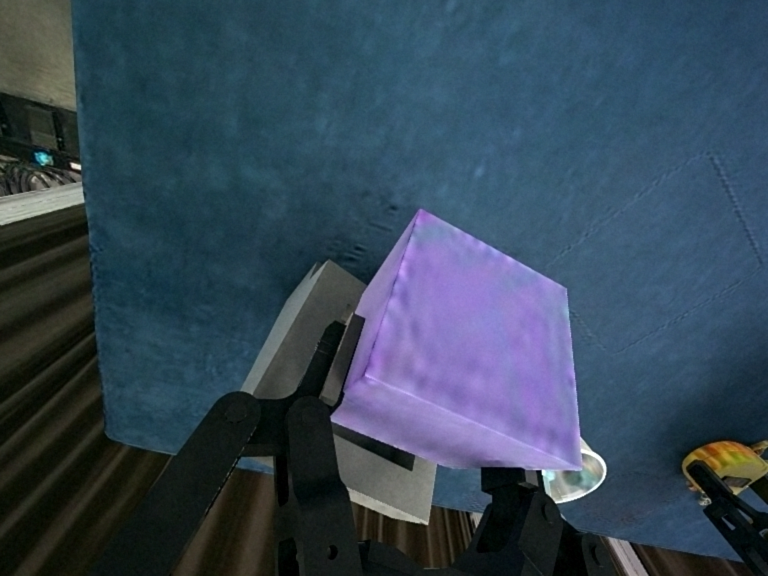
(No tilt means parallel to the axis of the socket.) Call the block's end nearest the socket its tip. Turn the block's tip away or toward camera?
toward
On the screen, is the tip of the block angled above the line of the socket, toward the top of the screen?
No
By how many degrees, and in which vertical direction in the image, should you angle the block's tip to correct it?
5.2° up
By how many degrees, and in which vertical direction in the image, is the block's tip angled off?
5.2° down
